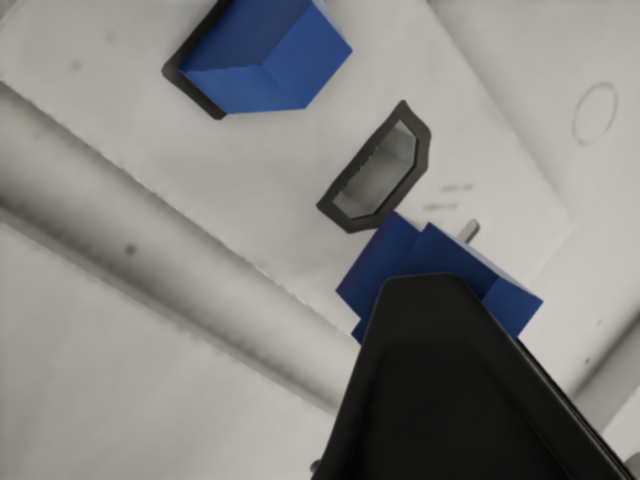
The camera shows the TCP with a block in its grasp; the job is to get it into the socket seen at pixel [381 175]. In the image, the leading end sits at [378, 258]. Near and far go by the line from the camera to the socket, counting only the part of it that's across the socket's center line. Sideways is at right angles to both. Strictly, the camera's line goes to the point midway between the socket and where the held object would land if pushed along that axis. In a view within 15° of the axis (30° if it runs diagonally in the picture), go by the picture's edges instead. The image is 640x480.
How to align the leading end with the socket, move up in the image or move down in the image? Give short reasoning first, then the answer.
Leading end at [378, 258], socket at [381, 175]
Gap along the axis ≈ 8.7 mm
Pushed straight in, it lands at [349, 237]
Its miss has a component of 69.0 px down in the image
Scale that way ≈ 5.73 px/mm
Offset = 69.0 / 5.73 = 12.0 mm
Answer: up
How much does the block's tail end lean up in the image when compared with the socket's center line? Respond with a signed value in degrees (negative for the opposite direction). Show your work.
Leading end at [378, 258]
10 mm back along its center line: [411, 288]
If it were straight, that would be at [414, 285]
The difference has a component of 5.0 px down in the image
At about 6.37 px/mm, that's 5.0 / 6.37 = 0.8 mm
Its tail end leans asin(0.8 / 10) = 5° that way, so its leading end points up in the image
Answer: -5
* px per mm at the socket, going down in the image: 5.8
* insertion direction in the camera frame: [-0.52, -0.40, 0.76]
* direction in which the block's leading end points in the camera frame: [-0.46, -0.46, 0.75]
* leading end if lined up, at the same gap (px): [412, 193]
